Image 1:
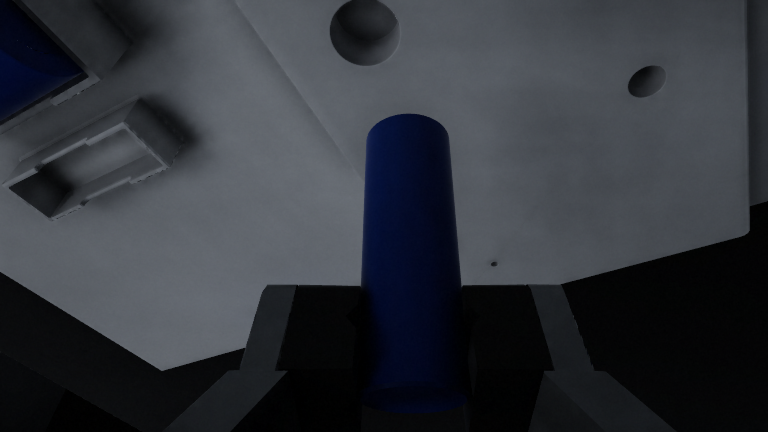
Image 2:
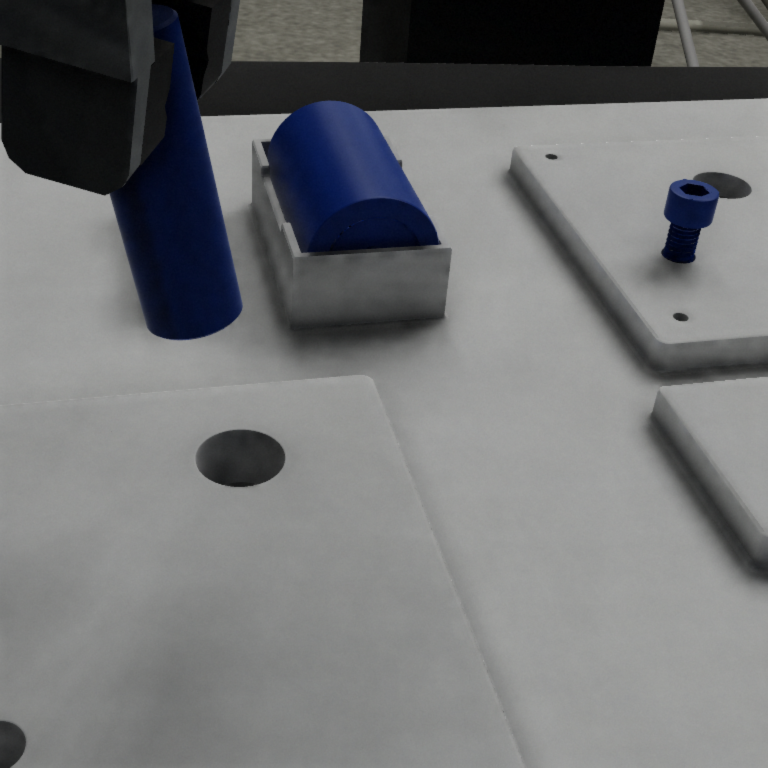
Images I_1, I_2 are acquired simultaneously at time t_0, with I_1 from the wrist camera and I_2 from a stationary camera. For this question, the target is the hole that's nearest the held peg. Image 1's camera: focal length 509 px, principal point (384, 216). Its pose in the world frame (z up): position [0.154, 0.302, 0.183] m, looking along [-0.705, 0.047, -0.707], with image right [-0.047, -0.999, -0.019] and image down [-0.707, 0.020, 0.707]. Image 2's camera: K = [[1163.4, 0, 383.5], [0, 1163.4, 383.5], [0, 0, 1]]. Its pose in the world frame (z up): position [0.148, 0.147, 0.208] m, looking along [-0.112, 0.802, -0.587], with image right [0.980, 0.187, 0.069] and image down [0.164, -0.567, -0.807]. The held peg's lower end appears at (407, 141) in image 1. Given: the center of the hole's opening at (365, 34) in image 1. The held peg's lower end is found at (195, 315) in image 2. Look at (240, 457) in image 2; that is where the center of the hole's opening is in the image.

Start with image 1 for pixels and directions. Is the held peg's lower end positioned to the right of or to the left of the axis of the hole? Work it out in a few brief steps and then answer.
Leading end at (407, 141), hole at (365, 34)
Gap along the axis ≈ 37.0 mm
Pushed straight in, it lands at (405, 51)
Its miss has a component of 41.0 px to the right
Scale that way ≈ 4.1 px/mm
Offset = 41.0 / 4.1 = 10.0 mm
Answer: Right
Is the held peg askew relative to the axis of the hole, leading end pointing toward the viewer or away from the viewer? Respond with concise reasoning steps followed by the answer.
Leading end at (407, 141)
30 mm back along its center line: (410, 280)
If it were straight, that would be at (410, 259)
The difference has a component of 23.6 px away from the viewer
At about 4.02 px/mm, that's 23.6 / 4.02 = 5.9 mm
Its back end leans asin(5.9 / 30) = 11° that way, so its leading end points toward the viewer
Answer: Toward
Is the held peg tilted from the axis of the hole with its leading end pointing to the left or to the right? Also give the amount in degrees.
1° left
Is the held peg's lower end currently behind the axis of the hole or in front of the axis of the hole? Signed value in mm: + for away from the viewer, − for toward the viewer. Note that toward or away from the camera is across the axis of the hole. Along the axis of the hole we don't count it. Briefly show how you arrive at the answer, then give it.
Image 1: leading end at (407, 141), hole at (365, 34)
Image 2: leading end at (195, 315), hole at (240, 457)
Let g be the gap along the axis, d the offset away from image 1's camera, and s the offset to the right in image 1
s ≈ 10.0 mm
In image 1 it looks 18.7 mm out along the axis: 0.43 g + 0.9 d - 0.08 s = 18.7
In image 2 it looks 23.4 mm out along the axis: 0.77 g + 0.23 d - 0.6 s = 23.4
Solving: g = 37.0 mm, d = 4.0 mm
Answer: 4.0
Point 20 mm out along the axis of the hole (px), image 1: (360, 76)
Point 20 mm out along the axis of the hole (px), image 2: (239, 371)
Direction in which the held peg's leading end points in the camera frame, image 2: [0.13, 0.82, 0.55]
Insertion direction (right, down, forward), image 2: [-0.07, 0.81, 0.59]
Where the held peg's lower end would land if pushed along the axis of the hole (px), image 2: (200, 485)
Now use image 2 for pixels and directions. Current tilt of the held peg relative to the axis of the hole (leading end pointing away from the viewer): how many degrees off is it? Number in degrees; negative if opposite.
-3
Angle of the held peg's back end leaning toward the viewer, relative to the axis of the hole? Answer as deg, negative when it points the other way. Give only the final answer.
-3
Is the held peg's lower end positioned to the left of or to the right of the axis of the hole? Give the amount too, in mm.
7.5 mm left
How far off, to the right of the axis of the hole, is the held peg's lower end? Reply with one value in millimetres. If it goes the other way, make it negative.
-7.5
